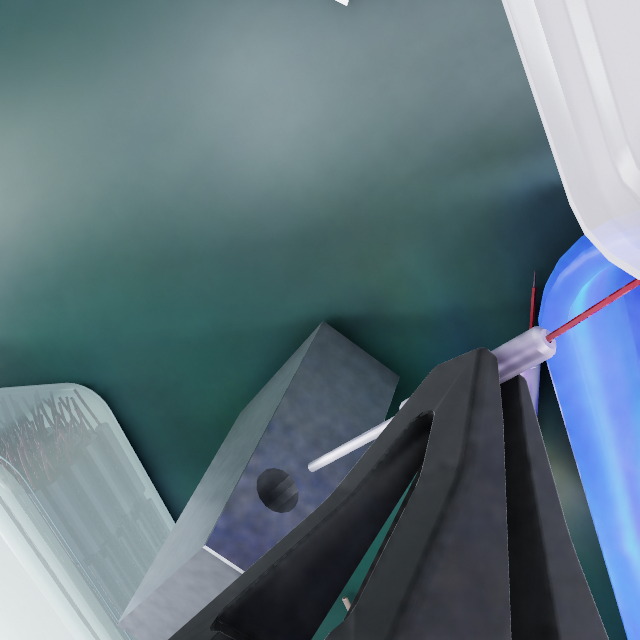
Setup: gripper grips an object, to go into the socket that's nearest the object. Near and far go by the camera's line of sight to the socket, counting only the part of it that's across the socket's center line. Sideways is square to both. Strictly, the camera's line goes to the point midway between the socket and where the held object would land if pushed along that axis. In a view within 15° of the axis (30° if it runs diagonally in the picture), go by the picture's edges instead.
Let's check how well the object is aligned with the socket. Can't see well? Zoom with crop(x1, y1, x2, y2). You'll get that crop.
crop(210, 380, 380, 550)
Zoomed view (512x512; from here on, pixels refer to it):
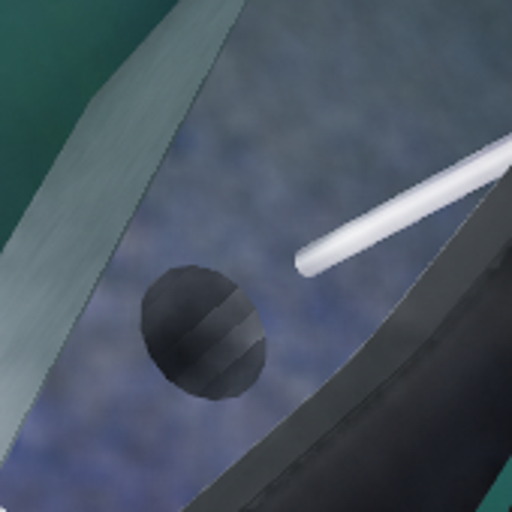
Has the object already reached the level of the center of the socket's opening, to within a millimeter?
no
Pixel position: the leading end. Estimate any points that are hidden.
(303, 264)
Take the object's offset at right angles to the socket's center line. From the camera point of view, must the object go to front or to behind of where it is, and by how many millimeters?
To front, 4.3 mm
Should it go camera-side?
Yes.
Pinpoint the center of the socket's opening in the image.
(204, 331)
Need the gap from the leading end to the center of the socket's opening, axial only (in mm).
9.8 mm
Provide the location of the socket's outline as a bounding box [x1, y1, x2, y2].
[140, 265, 266, 399]
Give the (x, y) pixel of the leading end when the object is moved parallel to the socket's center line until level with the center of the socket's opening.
(244, 315)
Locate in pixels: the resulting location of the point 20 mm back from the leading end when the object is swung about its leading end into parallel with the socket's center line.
(438, 147)
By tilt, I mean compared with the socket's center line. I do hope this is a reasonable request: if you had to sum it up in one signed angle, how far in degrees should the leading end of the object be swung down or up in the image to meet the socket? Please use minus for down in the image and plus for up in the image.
-7.6°
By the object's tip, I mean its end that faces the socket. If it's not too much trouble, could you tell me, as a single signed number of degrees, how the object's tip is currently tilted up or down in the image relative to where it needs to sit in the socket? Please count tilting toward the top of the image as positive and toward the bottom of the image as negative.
+7.6°
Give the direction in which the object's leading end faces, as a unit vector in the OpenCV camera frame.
[-0.57, 0.45, 0.69]
